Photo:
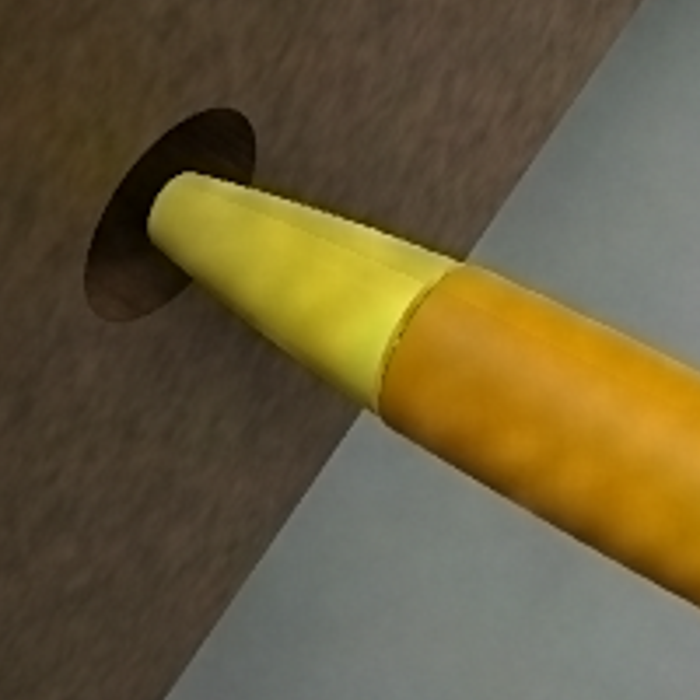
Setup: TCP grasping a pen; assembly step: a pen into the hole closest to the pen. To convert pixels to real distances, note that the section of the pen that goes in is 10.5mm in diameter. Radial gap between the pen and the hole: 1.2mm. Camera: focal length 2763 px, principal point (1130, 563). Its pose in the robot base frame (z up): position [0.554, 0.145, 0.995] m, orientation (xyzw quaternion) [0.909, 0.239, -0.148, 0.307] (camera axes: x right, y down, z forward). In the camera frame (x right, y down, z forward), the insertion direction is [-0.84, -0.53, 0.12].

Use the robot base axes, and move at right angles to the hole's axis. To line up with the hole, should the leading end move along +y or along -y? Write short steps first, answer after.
Move toward the bottom of the picture ≈ 0.4 mm, along [0.00, -0.72, 0.69]
Move to the far side ≈ 1.7 mm, along [0.00, -0.69, -0.72]
y: 0.4 × -0.72 + 1.7 × -0.69 = -1.5 mm
So: -y
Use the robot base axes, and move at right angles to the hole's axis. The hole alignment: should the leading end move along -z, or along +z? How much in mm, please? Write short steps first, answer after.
Move toward the bottom of the picture ≈ 0.4 mm, along [0.00, -0.72, 0.69]
Move to the far side ≈ 1.7 mm, along [0.00, -0.69, -0.72]
z: 0.4 × 0.69 + 1.7 × -0.72 = -0.9 mm
So: -z, 0.9 mm
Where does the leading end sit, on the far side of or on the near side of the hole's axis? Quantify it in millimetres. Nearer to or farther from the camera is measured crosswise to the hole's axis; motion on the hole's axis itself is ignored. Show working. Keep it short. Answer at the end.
Leading end at (170, 206), hole at (172, 216)
Gap along the axis ≈ 0.4 mm
Pushed straight in, it lands at (163, 202)
Its miss has a component of 15.3 px to the near side
Scale that way ≈ 9.28 px/mm
Offset = 15.3 / 9.28 = 1.6 mm
So: Near side, 1.6 mm
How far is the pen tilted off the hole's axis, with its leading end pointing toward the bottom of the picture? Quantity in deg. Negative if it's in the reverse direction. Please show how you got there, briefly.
Leading end at (170, 206)
20 mm back along its center line: (504, 384)
If it were straight, that would be at (485, 408)
The difference has a component of 29.7 px toward the top of the picture
At about 19.74 px/mm, that's 29.7 / 19.74 = 1.5 mm
Its back end leans asin(1.5 / 20) = 4° that way, so its leading end points toward the bottom of the picture
So: 4
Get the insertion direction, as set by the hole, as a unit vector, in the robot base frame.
[-1.00, 0.00, 0.00]
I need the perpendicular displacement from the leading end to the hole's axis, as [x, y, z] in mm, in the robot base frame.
[0.0, -1.4, -0.9]
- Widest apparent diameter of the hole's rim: 249 px
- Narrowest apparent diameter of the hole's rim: 118 px
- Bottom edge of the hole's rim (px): (102, 319)
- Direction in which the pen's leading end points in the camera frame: [-0.88, -0.47, 0.09]
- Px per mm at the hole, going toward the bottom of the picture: 19.2
